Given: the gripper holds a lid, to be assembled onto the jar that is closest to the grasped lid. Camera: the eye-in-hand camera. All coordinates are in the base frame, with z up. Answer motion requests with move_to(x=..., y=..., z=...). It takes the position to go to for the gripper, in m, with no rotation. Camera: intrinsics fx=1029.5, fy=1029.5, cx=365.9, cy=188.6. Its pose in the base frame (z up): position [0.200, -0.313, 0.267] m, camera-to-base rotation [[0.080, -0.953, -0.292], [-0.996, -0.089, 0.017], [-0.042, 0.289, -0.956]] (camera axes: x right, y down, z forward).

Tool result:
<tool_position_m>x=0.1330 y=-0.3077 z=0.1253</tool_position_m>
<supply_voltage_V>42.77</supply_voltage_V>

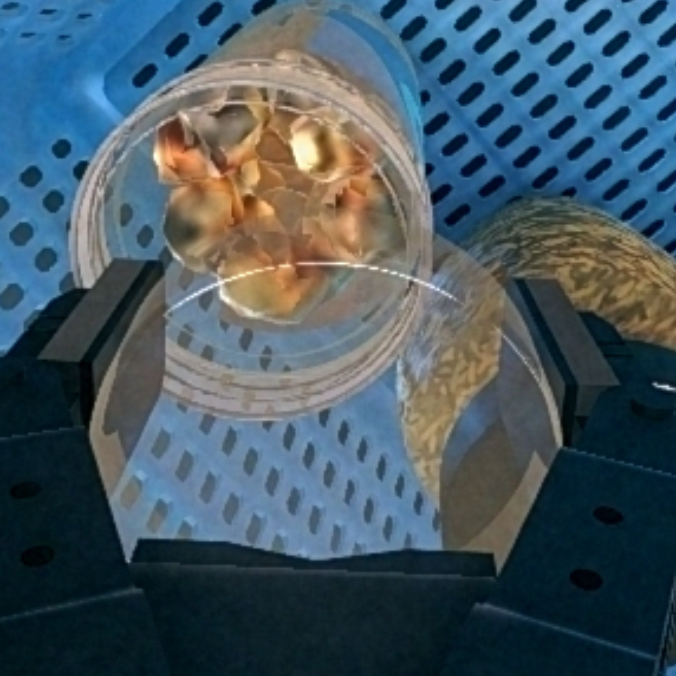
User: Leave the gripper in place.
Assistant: move_to(x=0.1330, y=-0.3077, z=0.1253)

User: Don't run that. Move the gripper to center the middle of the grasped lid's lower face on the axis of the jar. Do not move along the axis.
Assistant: move_to(x=0.1423, y=-0.2930, z=0.1253)
